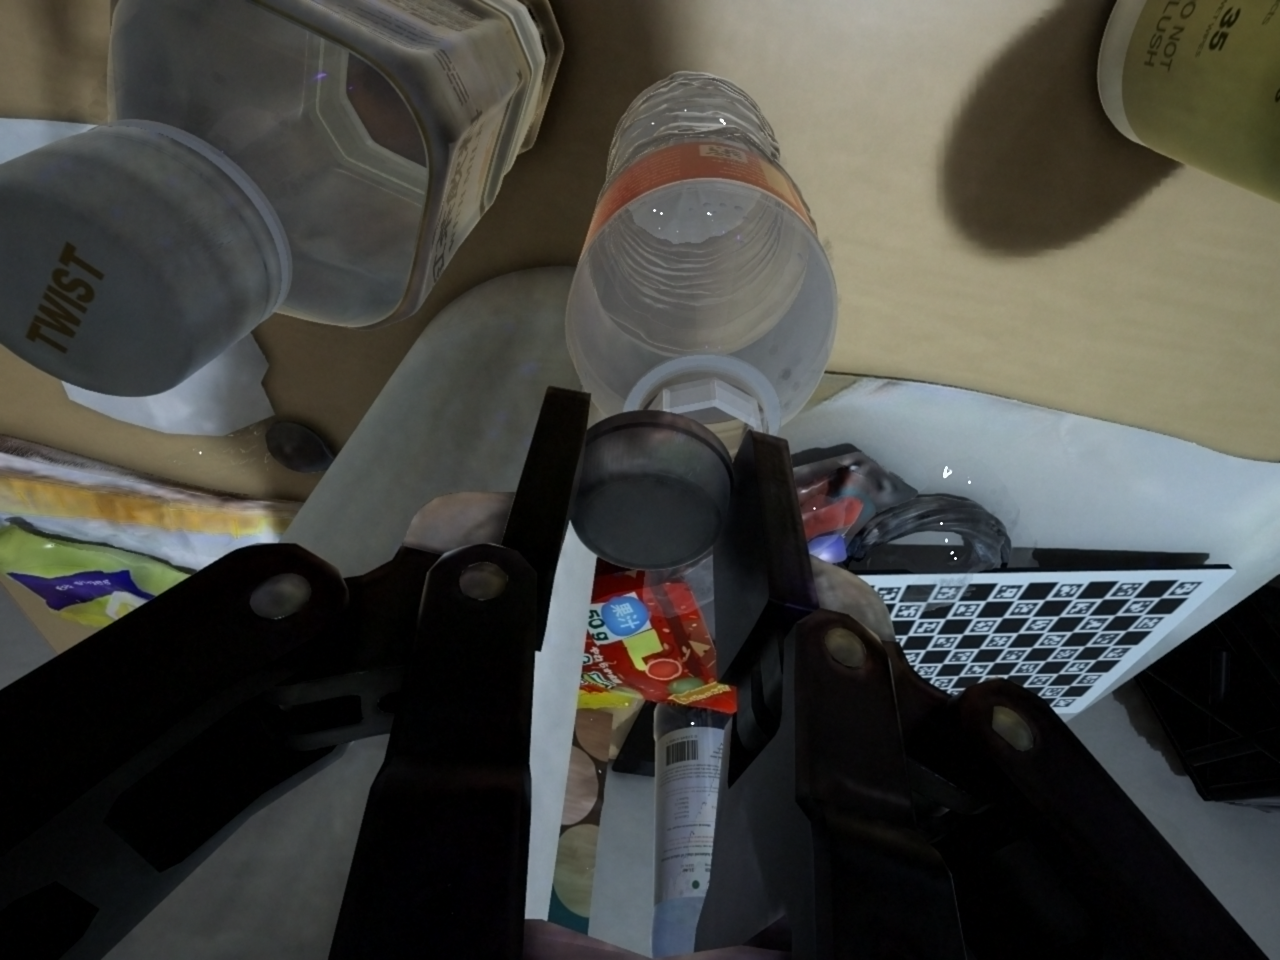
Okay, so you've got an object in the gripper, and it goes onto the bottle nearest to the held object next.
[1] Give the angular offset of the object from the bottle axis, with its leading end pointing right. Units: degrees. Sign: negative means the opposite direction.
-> 1
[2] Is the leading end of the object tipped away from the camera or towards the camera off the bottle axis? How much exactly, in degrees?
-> Towards, 3°
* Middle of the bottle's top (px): (702, 454)
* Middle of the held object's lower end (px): (650, 476)
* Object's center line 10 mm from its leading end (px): (647, 518)
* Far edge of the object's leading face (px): (652, 531)
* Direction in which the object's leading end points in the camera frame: [0.07, -0.70, 0.71]
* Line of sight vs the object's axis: 45°
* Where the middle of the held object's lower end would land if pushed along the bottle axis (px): (651, 453)
